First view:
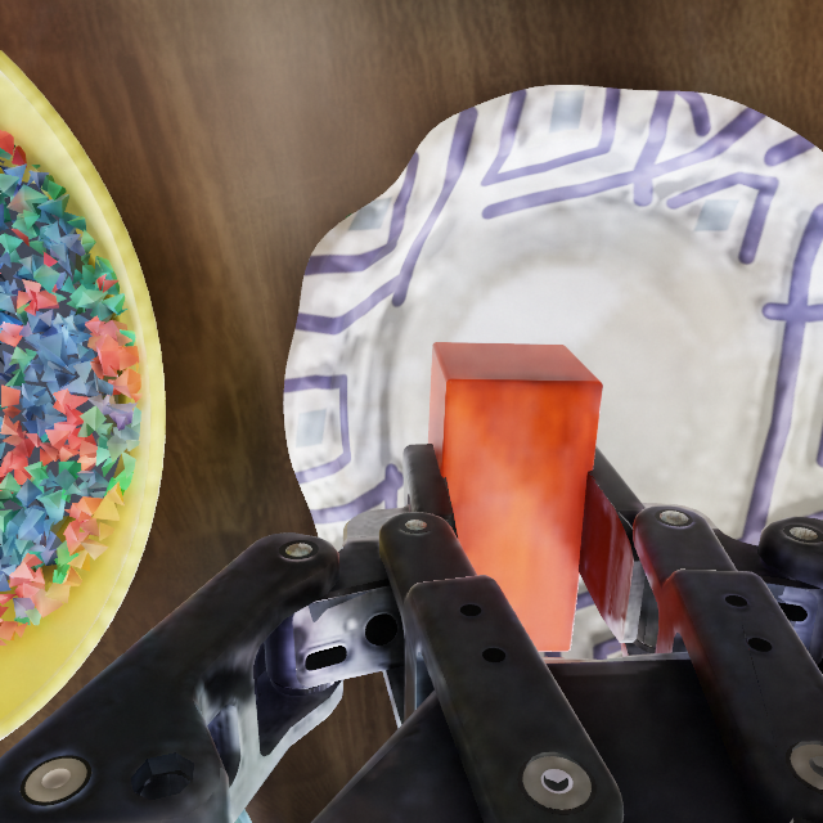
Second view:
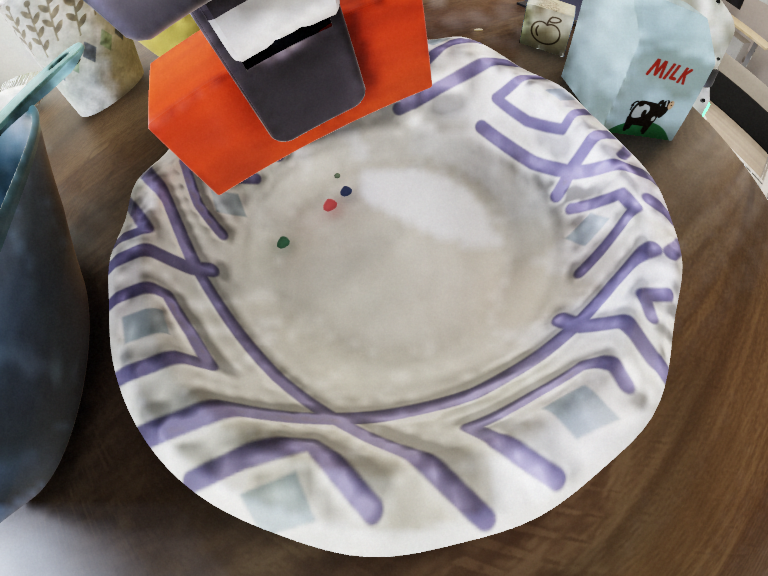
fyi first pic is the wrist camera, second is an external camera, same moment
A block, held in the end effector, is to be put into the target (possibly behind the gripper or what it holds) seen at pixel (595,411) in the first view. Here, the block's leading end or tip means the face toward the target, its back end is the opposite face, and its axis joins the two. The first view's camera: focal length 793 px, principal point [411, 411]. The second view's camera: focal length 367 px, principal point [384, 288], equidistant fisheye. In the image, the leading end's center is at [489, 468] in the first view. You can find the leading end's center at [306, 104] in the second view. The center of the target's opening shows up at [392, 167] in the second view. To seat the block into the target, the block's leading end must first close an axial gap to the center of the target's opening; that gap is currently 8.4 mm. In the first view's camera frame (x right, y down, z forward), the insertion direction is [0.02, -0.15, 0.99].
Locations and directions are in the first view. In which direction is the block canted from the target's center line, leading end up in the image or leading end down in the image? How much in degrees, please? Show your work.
Leading end at [489, 468]
20 mm back along its center line: [506, 507]
If it were straight, that would be at [497, 489]
The difference has a component of 18.4 px down in the image
At about 4.79 px/mm, that's 18.4 / 4.79 = 3.8 mm
Its back end leans asin(3.8 / 20) = 11° that way, so its leading end points up in the image
Answer: up, 11°
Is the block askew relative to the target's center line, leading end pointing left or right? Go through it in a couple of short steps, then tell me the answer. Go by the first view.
Leading end at [489, 468]
20 mm back along its center line: [506, 507]
If it were straight, that would be at [497, 489]
The difference has a component of 8.7 px right
At about 4.93 px/mm, that's 8.7 / 4.93 = 1.8 mm
Its back end leans asin(1.8 / 20) = 5° that way, so its leading end points left
Answer: left
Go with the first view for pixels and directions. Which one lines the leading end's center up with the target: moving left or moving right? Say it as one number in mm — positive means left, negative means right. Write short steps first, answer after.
Leading end at [489, 468], target at [595, 411]
Gap along the axis ≈ 8.4 mm
Pushed straight in, it lands at [487, 460]
Its miss has a component of 107.3 px left
Scale that way ≈ 4.23 px/mm
Offset = 107.3 / 4.23 = 25.4 mm
Answer: -25.4
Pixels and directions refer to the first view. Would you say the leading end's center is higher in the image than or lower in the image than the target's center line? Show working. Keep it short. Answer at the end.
Leading end at [489, 468], target at [595, 411]
Gap along the axis ≈ 8.4 mm
Pushed straight in, it lands at [487, 460]
Its miss has a component of 49.9 px down in the image
Scale that way ≈ 4.16 px/mm
Offset = 49.9 / 4.16 = 12.0 mm
Answer: lower
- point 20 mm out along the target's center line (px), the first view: [615, 425]
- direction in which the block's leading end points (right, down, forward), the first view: [-0.07, -0.33, 0.94]
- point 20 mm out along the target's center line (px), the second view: [390, 98]
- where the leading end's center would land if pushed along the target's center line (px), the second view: [312, 128]
